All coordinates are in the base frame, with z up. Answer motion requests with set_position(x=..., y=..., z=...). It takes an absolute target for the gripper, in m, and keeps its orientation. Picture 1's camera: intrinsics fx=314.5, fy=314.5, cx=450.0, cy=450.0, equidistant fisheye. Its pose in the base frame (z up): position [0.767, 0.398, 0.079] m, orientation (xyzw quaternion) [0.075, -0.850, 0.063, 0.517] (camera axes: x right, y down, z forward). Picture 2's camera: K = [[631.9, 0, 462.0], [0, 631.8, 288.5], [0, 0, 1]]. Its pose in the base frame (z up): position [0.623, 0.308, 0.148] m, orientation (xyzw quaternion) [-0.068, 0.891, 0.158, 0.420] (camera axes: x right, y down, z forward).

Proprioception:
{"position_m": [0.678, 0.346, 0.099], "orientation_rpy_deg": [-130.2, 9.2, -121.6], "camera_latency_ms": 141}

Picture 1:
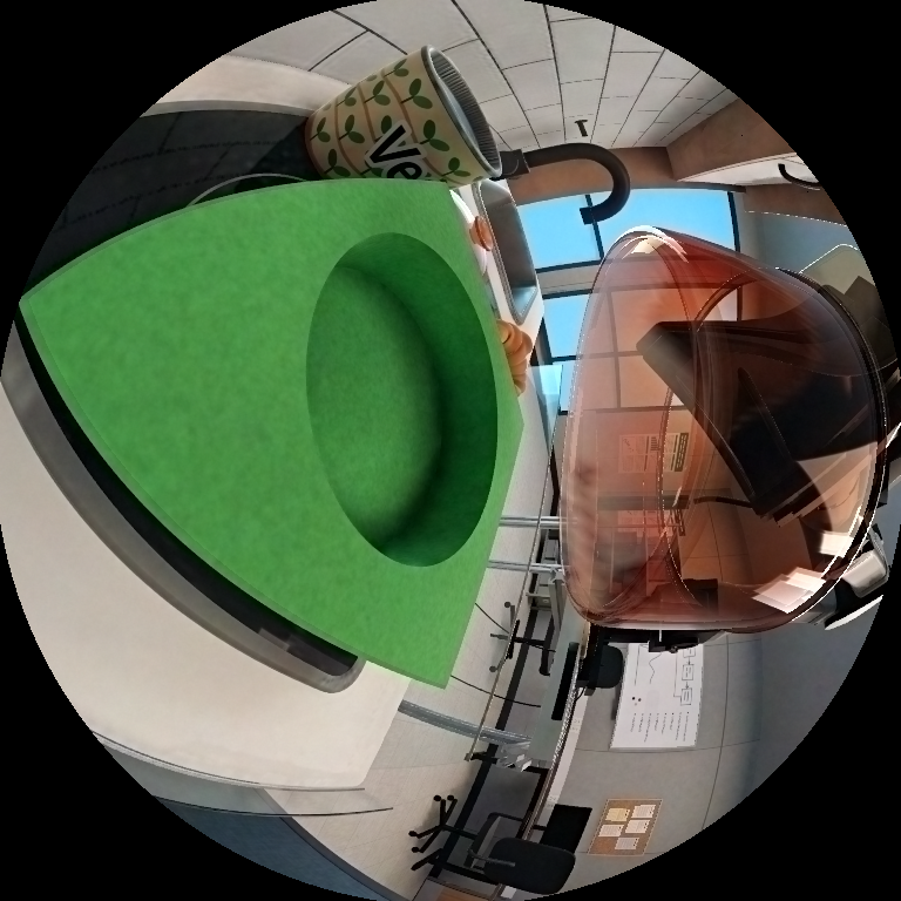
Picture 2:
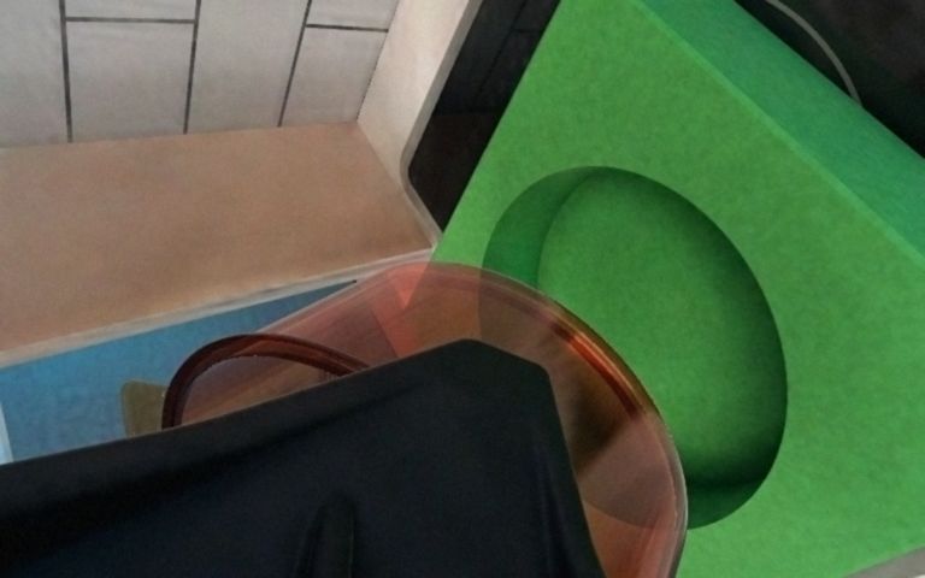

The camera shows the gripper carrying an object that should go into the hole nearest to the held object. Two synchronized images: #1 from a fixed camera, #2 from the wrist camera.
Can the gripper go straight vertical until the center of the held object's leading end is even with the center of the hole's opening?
set_position(x=0.678, y=0.346, z=0.063)
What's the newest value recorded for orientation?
[-130.2, 9.2, -121.6]
